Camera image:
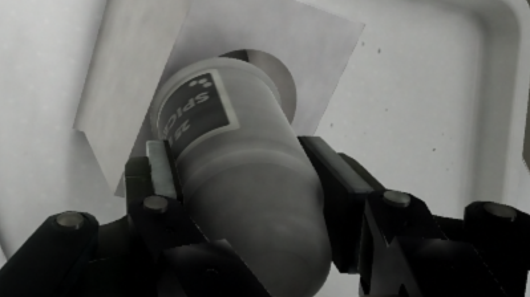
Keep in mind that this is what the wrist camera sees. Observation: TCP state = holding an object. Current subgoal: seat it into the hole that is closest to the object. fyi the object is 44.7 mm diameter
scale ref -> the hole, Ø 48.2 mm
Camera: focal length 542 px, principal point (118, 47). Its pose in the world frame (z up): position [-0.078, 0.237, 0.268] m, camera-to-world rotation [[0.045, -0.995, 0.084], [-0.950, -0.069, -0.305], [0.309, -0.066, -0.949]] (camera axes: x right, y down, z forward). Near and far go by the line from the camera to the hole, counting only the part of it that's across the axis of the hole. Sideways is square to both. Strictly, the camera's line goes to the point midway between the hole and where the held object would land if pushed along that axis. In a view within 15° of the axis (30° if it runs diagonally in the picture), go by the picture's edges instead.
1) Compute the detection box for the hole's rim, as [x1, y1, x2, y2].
[176, 49, 296, 170]
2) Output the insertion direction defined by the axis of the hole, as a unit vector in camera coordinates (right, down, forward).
[-0.26, -0.29, 0.92]
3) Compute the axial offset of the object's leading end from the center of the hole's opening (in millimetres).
7.6 mm
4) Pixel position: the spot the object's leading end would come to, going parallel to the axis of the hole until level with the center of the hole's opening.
(205, 104)
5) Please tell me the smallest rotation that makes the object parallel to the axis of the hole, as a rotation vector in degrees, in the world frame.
[12, 8, 4]
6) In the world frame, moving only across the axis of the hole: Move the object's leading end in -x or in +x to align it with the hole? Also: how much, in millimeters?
-x, 2.1 mm
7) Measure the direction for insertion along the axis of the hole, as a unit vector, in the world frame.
[0.36, -0.01, -0.93]
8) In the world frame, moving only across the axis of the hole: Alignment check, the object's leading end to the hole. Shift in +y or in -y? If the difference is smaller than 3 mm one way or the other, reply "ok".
-y
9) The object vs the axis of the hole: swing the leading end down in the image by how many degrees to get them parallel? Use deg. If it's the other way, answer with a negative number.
+14.3
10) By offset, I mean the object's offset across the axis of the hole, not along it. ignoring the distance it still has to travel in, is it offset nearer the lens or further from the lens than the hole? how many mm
nearer the lens, 12.3 mm
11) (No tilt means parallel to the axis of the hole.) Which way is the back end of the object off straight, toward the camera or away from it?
Toward the camera, by 5.8°.
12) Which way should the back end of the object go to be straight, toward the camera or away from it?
Away from the camera, by 5.8°.
